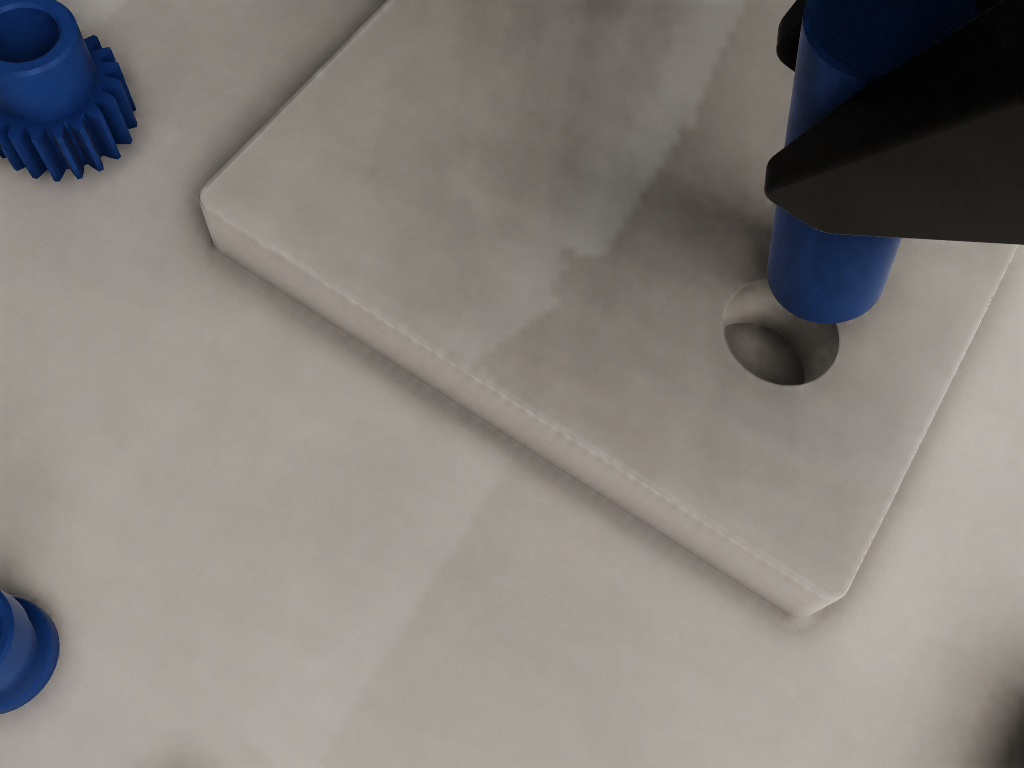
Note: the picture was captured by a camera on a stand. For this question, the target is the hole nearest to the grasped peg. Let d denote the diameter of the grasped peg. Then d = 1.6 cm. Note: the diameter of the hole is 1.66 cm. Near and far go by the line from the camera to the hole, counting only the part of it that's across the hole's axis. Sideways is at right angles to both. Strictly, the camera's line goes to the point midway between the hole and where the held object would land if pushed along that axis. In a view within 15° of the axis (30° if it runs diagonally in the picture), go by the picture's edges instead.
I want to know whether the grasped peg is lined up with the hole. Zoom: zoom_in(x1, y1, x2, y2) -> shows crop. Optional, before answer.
zoom_in(434, 0, 1024, 590)
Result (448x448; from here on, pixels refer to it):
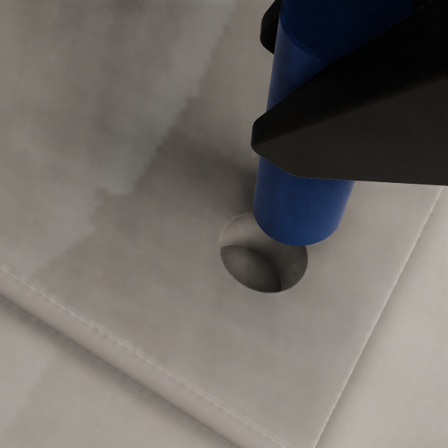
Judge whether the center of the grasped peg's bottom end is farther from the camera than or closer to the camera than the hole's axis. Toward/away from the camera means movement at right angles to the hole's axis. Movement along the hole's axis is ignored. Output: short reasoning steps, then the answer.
Lower end at [297, 208], hole at [263, 251]
Gap along the axis ≈ 6.3 mm
Pushed straight in, it lands at [284, 225]
Its miss has a component of 33.3 px farther from the camera
Scale that way ≈ 4.42 px/mm
Offset = 33.3 / 4.42 = 7.5 mm
Answer: Farther
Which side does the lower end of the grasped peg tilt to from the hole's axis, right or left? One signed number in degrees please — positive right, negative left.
+11
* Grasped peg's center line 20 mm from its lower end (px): [312, 145]
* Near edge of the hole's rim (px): [240, 282]
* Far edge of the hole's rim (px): [285, 221]
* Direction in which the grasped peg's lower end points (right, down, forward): [0.16, 0.41, 0.90]
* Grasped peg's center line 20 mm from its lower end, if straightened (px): [344, 145]
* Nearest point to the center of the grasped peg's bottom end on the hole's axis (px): [275, 235]
